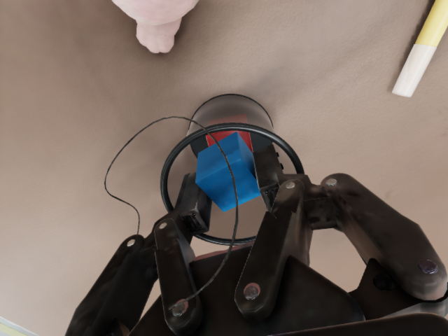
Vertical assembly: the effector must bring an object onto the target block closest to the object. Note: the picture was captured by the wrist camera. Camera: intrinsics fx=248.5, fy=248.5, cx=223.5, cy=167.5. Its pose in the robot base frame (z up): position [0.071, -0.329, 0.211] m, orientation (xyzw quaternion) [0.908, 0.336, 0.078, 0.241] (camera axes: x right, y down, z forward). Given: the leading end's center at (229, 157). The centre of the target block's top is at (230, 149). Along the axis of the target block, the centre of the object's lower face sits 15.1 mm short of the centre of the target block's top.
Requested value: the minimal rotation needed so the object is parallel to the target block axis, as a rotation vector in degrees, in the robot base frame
[-4, -8, 0]
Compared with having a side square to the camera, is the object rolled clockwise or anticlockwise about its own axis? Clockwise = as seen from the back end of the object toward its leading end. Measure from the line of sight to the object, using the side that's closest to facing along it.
Anticlockwise
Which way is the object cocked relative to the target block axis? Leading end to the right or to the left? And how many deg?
Left, 3°
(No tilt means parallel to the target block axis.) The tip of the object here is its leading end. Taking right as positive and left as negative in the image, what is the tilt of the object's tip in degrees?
-3°
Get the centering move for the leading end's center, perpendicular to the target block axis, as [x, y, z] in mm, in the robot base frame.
[1.4, 0.8, 0.0]
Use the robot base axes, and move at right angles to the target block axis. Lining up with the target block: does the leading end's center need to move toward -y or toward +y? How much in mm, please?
+y, 0.8 mm
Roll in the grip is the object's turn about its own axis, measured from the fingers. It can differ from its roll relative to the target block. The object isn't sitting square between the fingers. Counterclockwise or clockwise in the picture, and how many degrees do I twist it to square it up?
Clockwise, 11°
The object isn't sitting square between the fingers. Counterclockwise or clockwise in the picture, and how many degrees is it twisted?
Counterclockwise, 11°
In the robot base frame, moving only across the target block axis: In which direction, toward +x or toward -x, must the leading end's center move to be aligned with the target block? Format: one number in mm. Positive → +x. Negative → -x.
+1.4
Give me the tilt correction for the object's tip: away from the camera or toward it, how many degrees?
Away from the camera, 8°
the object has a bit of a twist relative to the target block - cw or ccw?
ccw
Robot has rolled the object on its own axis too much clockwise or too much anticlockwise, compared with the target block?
anticlockwise
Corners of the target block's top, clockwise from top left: (205, 134), (248, 125), (255, 164), (215, 171)
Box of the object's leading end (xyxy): [197, 130, 259, 181]
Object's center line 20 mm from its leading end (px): (230, 174)
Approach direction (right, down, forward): [0.02, -0.49, 0.87]
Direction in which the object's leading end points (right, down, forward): [-0.03, -0.61, 0.79]
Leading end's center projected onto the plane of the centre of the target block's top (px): (229, 149)
